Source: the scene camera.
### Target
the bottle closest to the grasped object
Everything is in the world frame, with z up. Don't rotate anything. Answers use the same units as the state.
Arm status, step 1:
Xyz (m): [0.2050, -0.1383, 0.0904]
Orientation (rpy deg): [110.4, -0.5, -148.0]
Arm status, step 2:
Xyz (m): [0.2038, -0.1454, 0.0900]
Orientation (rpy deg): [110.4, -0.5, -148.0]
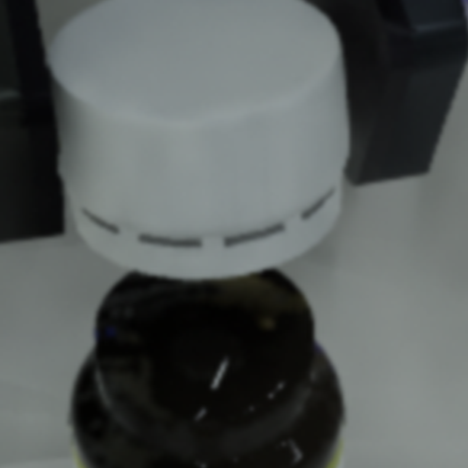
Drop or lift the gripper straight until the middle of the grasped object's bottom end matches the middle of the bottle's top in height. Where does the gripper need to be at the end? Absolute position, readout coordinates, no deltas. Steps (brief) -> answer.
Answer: Now at [0.2038, -0.1454, 0.0900]
Move by [0.0000, 0.0000, -0.0136]
x: 0.2038 + 0.0000 = 0.2038
y: -0.1454 + 0.0000 = -0.1454
z: 0.0900 - 0.0136 = 0.0764
So: [0.2038, -0.1454, 0.0764]
